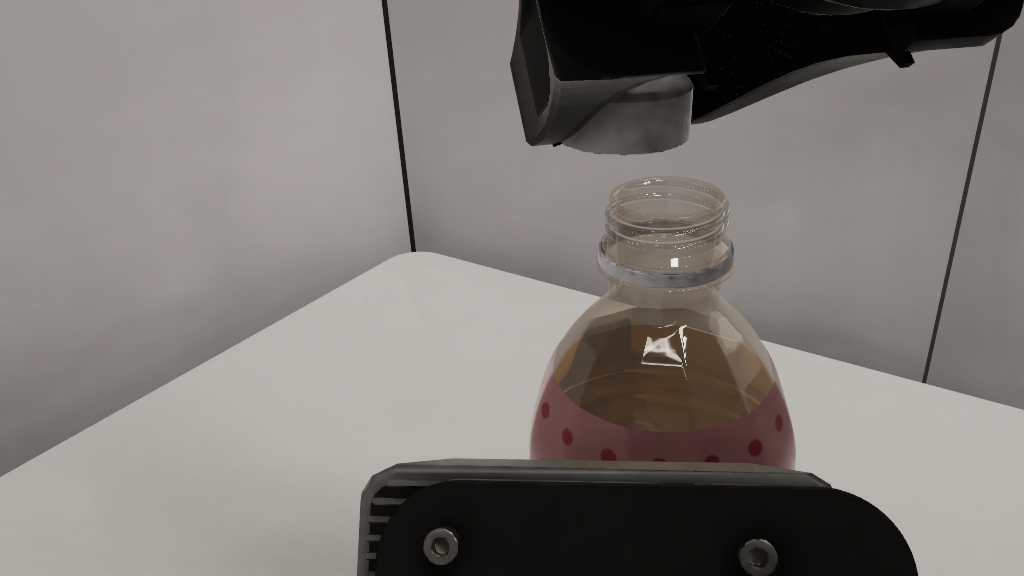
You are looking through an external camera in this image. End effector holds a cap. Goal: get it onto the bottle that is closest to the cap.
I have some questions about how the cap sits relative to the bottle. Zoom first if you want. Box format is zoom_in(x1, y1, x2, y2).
zoom_in(470, 10, 760, 300)
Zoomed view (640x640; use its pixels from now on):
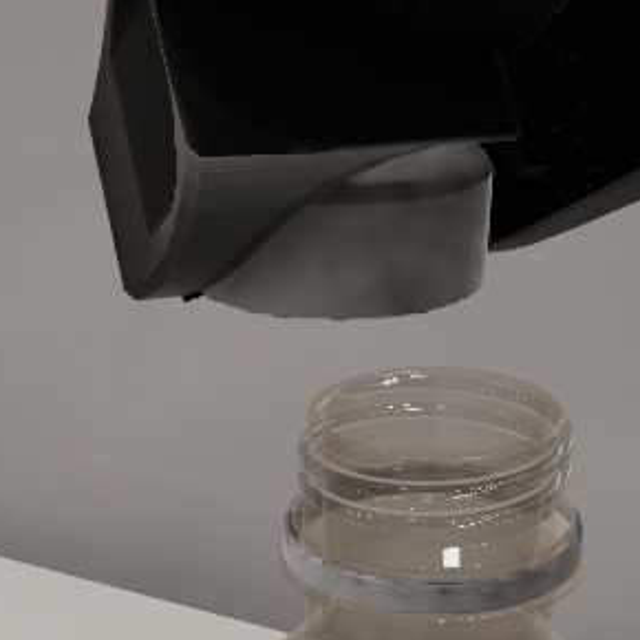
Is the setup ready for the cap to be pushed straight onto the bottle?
Not yet. Shift the cap 10.0 mm right and 12.7 mm towards the camera. Then push it straight on.
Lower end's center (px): (334, 276)
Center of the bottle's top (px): (433, 408)
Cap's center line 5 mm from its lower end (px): (336, 227)
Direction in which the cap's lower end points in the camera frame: [0.03, 0.89, 0.45]
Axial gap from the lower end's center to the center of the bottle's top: 9.4 mm
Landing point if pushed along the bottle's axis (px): (334, 363)
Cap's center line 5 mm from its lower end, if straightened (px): (335, 228)
